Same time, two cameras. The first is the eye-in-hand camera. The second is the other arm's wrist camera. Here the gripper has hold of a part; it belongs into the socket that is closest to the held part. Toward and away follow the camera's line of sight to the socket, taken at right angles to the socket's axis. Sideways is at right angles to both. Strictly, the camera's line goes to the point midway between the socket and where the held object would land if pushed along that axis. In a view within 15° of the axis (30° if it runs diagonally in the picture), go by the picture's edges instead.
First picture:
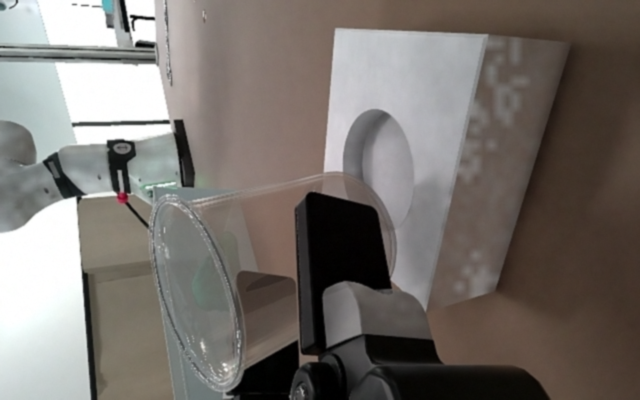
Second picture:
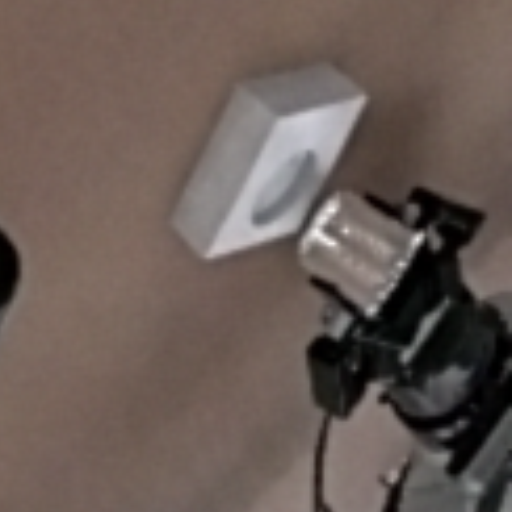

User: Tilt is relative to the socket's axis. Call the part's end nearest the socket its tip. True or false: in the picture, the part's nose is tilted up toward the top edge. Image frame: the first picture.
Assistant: True

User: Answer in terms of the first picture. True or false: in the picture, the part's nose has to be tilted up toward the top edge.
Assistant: False

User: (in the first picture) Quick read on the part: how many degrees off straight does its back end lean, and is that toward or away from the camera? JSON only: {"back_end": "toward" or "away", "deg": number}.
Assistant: {"back_end": "toward", "deg": 15}

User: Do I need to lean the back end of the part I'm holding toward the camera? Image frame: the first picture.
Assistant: No.

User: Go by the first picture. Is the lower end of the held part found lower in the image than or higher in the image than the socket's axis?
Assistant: lower

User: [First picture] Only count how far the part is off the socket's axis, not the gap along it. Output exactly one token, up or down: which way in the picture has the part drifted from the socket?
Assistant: down

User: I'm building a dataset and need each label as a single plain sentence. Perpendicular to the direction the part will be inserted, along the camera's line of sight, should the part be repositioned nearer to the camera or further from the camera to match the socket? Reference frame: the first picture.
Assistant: It should be repositioned further from the camera.

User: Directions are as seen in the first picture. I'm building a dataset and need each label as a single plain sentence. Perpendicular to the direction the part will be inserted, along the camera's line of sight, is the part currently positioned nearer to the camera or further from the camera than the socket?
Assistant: It is positioned nearer to the camera.
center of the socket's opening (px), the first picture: [373, 172]
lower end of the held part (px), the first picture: [350, 233]
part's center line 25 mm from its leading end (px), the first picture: [293, 254]
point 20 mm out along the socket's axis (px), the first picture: [328, 177]
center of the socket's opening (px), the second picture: [284, 189]
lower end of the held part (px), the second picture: [317, 223]
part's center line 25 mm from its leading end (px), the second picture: [351, 245]
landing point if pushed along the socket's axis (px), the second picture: [295, 201]
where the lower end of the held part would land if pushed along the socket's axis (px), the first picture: [399, 224]
